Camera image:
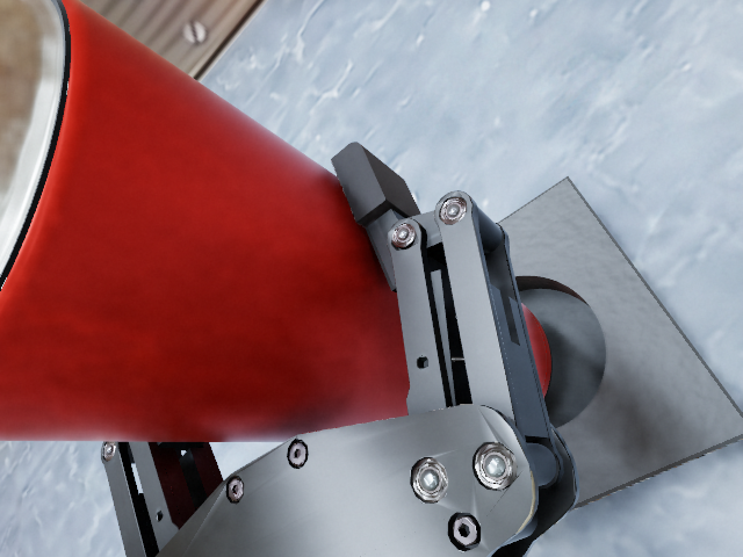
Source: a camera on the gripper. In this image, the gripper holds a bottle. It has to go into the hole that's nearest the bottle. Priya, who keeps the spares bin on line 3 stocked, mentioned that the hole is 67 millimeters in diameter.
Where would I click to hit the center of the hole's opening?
x=520, y=351
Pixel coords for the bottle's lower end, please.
x=476, y=363
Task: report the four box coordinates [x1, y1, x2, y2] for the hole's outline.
[447, 275, 606, 433]
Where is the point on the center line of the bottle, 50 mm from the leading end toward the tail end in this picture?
x=421, y=346
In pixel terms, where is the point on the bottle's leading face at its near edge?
x=546, y=396
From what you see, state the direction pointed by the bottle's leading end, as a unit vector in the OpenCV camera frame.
[0.55, 0.26, 0.80]
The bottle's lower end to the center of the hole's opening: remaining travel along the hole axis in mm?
3 mm
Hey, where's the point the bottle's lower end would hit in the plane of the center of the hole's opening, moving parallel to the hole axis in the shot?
x=478, y=364
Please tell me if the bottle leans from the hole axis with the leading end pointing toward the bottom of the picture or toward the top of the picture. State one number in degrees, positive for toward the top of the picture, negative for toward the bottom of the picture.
1.1
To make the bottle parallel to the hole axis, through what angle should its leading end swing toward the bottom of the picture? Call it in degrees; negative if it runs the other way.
1.1
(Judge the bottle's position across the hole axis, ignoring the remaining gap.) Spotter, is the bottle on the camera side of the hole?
No
